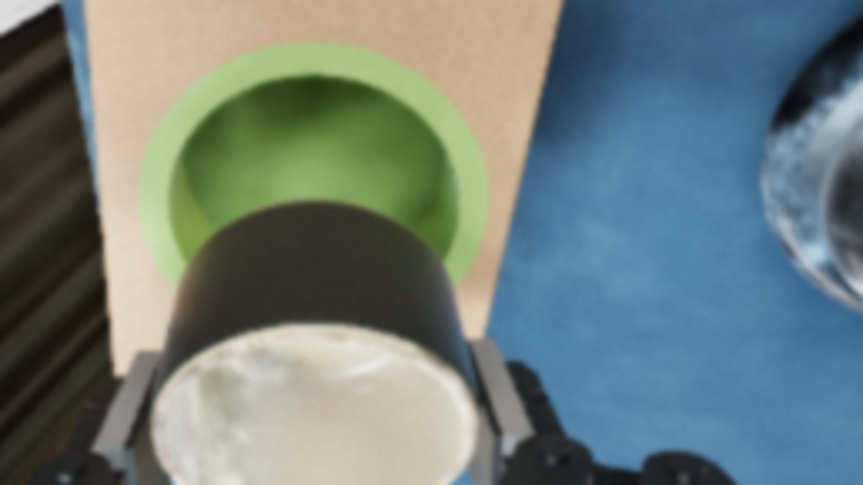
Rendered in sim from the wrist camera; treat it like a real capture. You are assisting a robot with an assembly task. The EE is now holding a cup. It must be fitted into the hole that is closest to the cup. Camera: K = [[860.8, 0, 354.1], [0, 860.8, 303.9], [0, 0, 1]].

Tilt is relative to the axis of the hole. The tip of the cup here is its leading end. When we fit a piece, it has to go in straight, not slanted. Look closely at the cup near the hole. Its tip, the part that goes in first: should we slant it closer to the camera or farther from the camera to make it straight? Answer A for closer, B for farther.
B
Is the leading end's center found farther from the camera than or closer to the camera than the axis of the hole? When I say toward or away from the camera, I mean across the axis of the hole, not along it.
farther
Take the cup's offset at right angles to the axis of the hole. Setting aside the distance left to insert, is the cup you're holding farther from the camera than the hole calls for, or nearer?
Farther
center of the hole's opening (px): [315, 215]
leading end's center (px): [316, 284]
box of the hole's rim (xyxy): [168, 74, 458, 330]
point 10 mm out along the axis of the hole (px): [315, 240]
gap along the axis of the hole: 6.9 mm
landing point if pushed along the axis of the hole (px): [316, 266]
